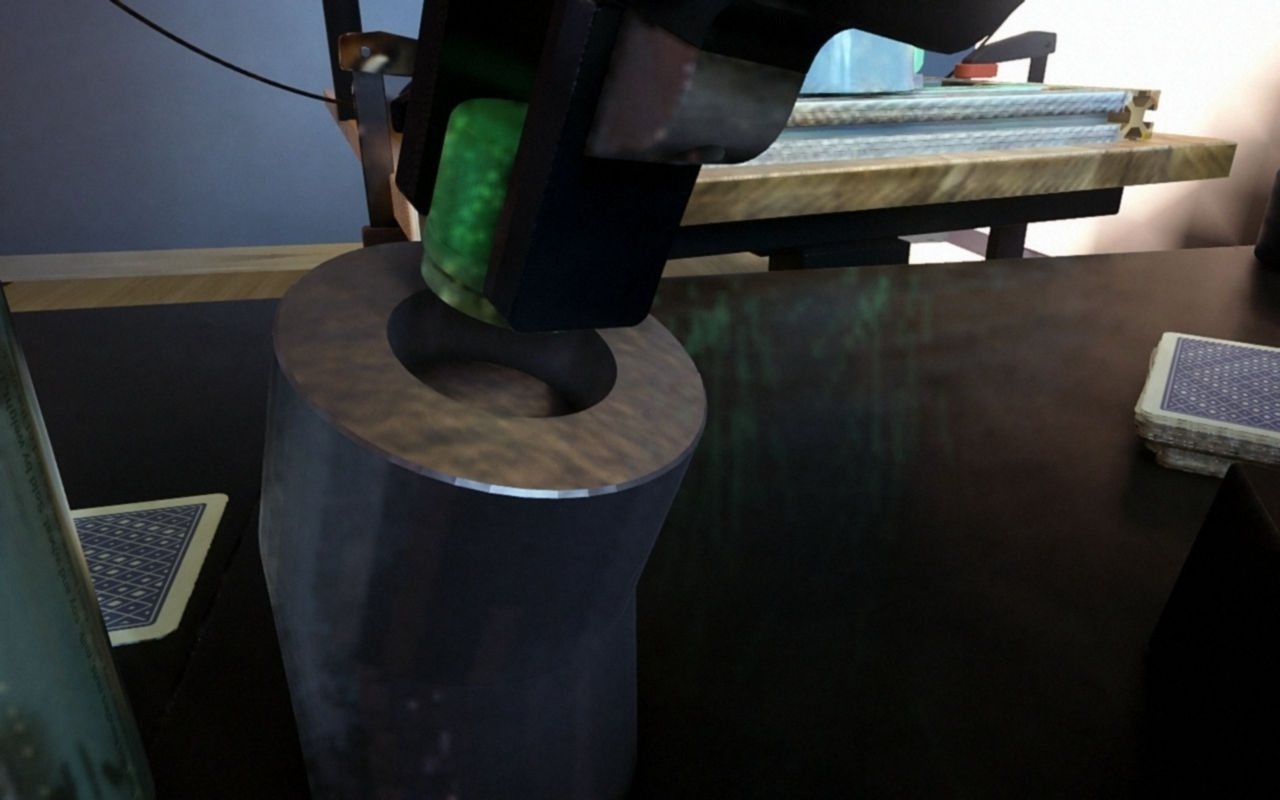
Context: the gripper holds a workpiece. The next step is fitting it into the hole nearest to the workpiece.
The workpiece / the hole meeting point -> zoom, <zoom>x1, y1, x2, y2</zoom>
<zoom>300, 80, 770, 550</zoom>
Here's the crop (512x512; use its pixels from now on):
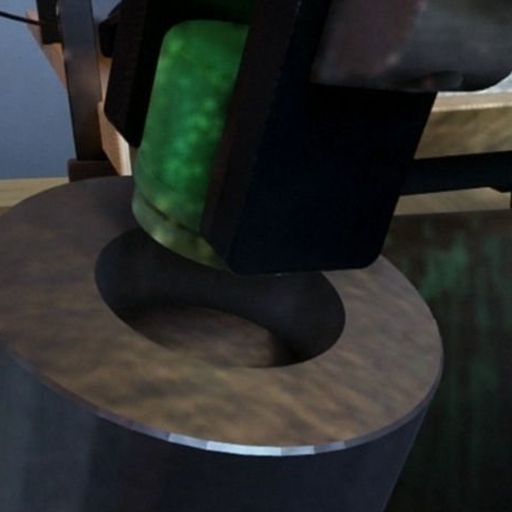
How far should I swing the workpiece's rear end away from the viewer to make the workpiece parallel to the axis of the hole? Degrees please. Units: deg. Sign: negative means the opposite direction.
-1
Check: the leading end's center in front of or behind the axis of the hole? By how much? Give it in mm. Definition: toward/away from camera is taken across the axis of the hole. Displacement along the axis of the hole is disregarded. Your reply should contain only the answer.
Behind, 10.9 mm
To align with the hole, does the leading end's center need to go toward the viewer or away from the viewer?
Toward
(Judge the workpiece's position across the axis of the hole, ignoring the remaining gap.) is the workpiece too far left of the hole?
yes
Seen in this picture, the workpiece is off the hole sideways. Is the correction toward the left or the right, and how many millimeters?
Toward the right, 1.4 mm
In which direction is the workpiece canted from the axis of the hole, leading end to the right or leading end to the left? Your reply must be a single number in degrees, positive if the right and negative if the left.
-1
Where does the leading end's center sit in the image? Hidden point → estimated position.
(228, 224)
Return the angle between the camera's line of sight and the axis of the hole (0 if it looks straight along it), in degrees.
58°
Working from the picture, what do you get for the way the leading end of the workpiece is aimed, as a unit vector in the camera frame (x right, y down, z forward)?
[-0.31, 0.80, 0.52]
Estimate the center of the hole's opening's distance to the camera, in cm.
11.4 cm
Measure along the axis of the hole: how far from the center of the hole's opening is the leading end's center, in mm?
2.9 mm
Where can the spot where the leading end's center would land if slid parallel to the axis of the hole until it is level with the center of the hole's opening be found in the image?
(224, 243)
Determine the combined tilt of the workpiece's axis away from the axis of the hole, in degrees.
2°
